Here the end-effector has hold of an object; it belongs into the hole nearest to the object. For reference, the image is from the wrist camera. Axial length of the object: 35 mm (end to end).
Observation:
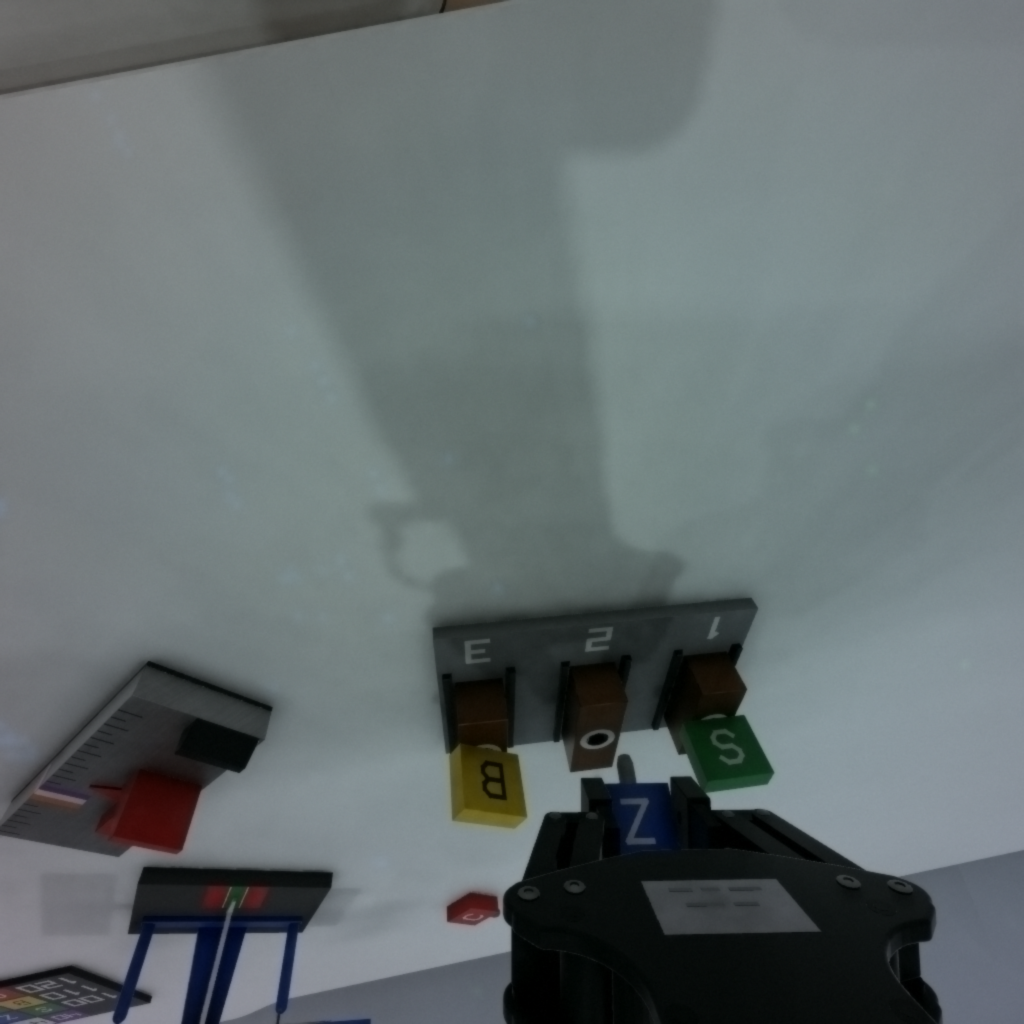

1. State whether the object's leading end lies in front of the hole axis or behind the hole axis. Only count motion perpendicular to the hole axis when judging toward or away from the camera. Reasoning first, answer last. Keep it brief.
Leading end at (623, 756), hole at (597, 739)
Gap along the axis ≈ 12.6 mm
Pushed straight in, it lands at (614, 724)
Its miss has a component of 9.7 px toward the viewer
Scale that way ≈ 1.32 px/mm
Offset = 9.7 / 1.32 = 7.3 mm
Final answer: In front
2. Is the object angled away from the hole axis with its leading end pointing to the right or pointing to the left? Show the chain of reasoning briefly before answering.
Leading end at (623, 756)
30 mm back along its center line: (639, 848)
If it were straight, that would be at (650, 844)
The difference has a component of 12.5 px to the left
At about 3.07 px/mm, that's 12.5 / 3.07 = 4.1 mm
Its tail end leans asin(4.1 / 30) = 8° that way, so its leading end points to the right
Final answer: Right
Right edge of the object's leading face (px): (630, 755)
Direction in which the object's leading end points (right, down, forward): [-0.02, -0.69, 0.72]
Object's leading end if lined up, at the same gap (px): (606, 770)
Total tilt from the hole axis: 9 degrees
